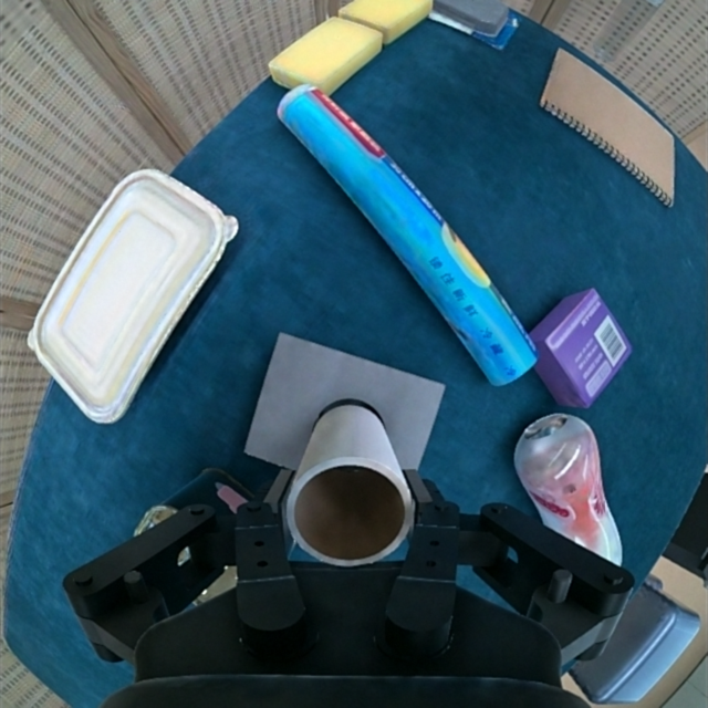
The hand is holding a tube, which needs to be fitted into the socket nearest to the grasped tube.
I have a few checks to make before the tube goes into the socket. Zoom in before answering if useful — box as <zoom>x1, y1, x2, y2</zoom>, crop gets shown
<zoom>260, 360, 450, 550</zoom>
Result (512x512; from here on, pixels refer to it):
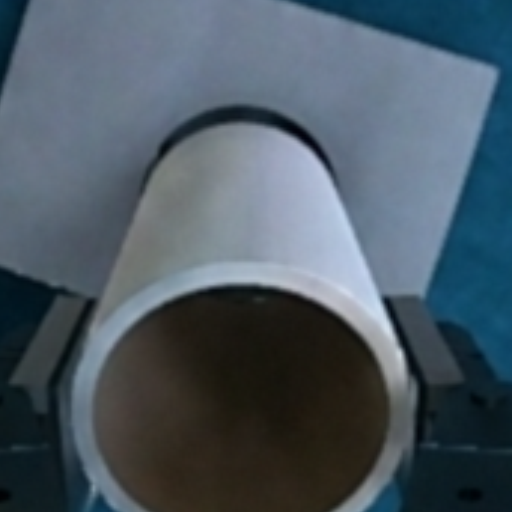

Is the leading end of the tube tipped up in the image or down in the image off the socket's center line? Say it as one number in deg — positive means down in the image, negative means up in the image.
-4

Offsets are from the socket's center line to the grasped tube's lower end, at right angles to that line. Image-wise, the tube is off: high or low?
Low

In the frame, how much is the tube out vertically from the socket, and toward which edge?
3 mm, toward the bottom edge

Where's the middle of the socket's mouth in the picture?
[239, 204]

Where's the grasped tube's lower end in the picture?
[240, 221]

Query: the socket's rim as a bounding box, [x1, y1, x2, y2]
[140, 105, 338, 300]

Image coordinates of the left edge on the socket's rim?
[138, 204]

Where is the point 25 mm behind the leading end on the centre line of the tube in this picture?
[240, 255]

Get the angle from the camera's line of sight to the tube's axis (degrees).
16

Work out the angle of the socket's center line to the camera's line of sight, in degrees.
11

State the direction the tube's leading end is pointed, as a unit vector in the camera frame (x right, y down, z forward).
[-0.01, -0.03, 1.00]

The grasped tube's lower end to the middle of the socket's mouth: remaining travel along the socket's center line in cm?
Can't tell exactly when looking along the axis: probably 0 to 1.9 cm. A side view would settle it.

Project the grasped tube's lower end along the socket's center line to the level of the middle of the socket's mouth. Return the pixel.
[240, 217]

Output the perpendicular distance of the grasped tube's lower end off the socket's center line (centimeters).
0.3
